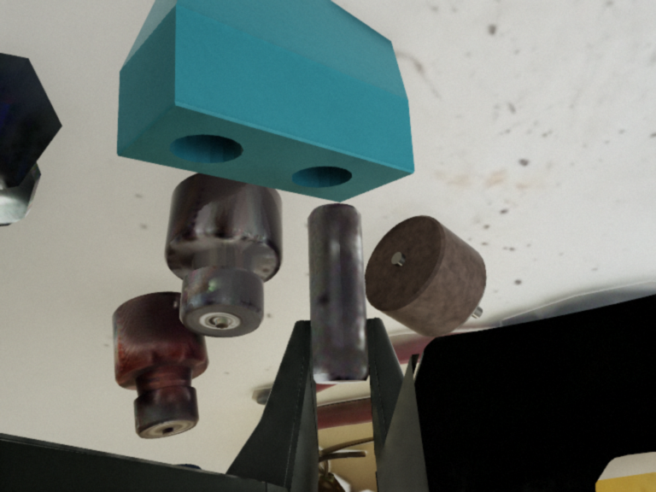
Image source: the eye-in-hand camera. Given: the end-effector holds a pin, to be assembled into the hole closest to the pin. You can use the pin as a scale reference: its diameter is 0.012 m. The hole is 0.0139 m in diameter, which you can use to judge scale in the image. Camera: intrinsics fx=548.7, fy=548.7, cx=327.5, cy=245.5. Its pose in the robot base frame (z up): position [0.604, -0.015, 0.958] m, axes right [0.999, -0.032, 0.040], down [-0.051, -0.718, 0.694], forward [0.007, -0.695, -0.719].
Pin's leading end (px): [334, 211]

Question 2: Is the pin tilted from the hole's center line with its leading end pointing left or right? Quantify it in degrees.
1° right
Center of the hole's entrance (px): [321, 177]

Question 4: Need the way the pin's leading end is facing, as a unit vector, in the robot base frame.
[0.01, 0.47, -0.88]
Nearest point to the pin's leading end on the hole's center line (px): [323, 211]

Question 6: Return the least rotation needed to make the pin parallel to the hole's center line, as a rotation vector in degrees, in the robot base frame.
[5, 1, 0]

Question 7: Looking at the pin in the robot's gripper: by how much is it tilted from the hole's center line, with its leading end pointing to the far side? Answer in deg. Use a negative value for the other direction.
5
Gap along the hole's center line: 8.2 mm
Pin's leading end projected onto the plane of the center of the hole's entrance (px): [332, 177]
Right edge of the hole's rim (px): [352, 175]
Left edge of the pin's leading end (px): [307, 212]
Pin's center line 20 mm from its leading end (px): [338, 298]
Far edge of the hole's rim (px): [322, 187]

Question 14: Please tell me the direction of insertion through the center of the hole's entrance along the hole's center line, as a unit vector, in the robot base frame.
[0.00, 0.55, -0.84]
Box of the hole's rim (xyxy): [291, 166, 351, 187]
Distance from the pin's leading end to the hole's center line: 2.5 mm
